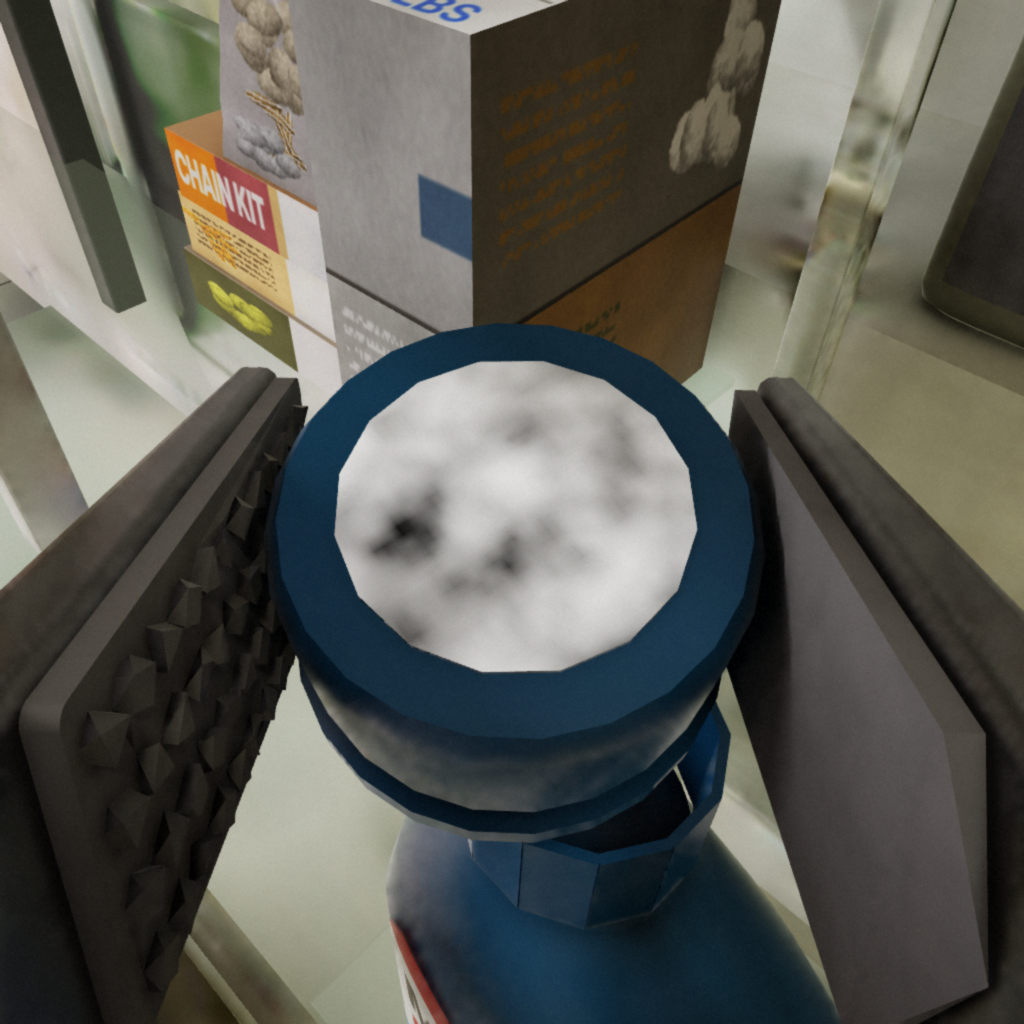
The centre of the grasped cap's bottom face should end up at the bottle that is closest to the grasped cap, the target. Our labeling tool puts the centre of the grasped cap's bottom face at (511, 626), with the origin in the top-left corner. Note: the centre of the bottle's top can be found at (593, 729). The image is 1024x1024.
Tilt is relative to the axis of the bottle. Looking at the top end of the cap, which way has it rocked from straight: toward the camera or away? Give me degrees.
Toward the camera, 15°
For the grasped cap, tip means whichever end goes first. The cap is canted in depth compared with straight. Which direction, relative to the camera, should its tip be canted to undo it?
Toward the camera
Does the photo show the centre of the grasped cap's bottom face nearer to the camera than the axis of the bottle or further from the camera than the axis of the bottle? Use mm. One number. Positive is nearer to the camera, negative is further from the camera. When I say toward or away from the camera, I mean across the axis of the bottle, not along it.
8.4
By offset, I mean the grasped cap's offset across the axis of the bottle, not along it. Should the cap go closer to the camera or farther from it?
Farther
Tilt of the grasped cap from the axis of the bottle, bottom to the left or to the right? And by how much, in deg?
left, 1°
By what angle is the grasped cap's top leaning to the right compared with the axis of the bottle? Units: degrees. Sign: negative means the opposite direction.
1
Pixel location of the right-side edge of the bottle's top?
(730, 746)
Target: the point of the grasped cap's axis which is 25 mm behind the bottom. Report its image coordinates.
(515, 501)
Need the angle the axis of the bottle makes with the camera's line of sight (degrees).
31°
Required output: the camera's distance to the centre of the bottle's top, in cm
12.2 cm
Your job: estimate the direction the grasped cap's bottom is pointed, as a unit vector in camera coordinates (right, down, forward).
[-0.01, 0.50, 0.87]
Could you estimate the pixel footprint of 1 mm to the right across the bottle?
7.6
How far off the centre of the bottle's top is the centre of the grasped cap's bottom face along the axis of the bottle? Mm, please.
31.5 mm
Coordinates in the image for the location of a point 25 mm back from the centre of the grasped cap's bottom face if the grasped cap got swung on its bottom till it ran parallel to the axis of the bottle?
(518, 440)
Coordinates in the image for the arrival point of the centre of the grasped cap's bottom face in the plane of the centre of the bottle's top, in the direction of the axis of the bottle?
(505, 777)
